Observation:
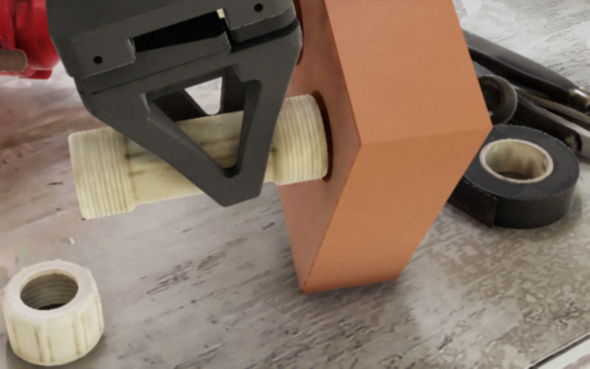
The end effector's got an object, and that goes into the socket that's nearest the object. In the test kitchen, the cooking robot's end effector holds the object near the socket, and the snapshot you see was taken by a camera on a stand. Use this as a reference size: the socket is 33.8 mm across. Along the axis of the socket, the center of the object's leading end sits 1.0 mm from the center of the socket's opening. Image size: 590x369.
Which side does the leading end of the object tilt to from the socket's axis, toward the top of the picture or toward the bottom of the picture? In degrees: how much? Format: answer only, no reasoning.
2.3 degrees up
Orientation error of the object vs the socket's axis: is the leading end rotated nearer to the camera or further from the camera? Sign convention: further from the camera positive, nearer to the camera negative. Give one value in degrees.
-2.7
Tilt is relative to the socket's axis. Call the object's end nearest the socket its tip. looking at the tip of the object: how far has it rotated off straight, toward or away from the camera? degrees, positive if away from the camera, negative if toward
-2.7°
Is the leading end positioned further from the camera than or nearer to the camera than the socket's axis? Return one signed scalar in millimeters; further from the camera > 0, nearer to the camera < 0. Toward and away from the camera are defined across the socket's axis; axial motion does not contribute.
0.0
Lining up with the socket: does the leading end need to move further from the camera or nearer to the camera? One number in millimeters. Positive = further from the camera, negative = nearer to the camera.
0.0
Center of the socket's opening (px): (320, 136)
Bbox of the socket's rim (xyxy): [309, 89, 333, 182]
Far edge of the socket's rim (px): (310, 137)
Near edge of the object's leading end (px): (325, 135)
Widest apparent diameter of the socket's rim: 93 px
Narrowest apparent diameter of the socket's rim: 22 px
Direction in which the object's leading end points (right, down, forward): [0.97, -0.17, 0.15]
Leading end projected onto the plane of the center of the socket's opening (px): (320, 135)
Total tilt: 3.6 degrees
